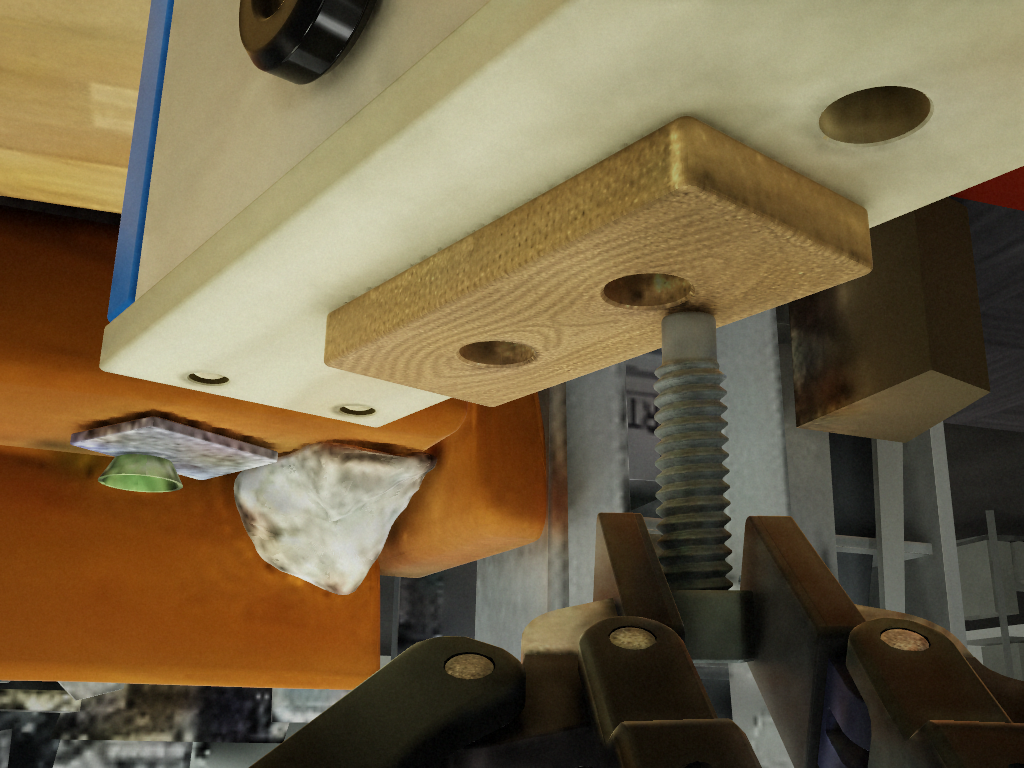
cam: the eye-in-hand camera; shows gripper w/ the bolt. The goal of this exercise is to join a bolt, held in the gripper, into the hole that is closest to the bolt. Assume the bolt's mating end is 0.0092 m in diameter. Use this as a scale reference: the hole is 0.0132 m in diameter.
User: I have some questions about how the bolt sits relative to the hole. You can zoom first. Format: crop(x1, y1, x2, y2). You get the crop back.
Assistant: crop(500, 200, 820, 520)
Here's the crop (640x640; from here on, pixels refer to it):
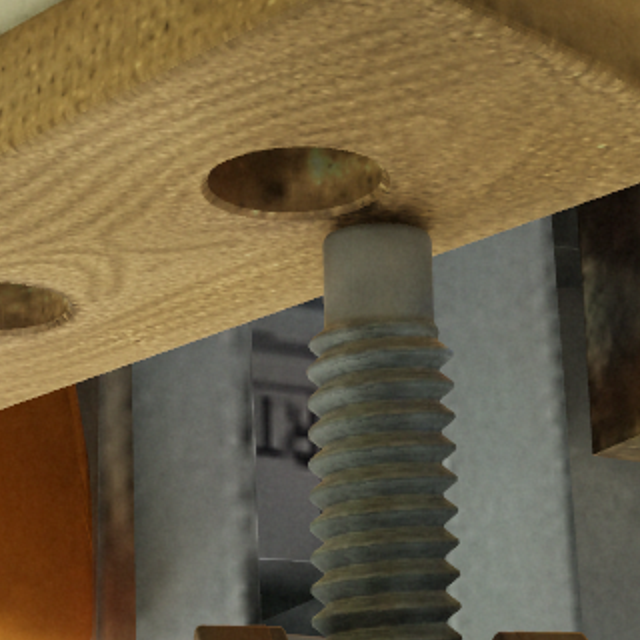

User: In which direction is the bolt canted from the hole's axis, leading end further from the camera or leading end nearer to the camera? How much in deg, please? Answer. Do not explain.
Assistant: Nearer, 7°

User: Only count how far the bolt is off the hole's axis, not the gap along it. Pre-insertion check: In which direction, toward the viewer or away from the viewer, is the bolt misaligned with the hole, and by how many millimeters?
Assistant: Away from the viewer, 9 mm

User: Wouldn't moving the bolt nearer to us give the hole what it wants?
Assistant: Yes
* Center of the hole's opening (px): (295, 185)
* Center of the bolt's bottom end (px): (376, 234)
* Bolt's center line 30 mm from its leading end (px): (386, 617)
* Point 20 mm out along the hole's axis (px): (302, 440)
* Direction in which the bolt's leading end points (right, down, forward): [0.01, -0.98, 0.19]
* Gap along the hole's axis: 1 mm
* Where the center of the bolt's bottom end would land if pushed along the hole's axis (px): (376, 225)
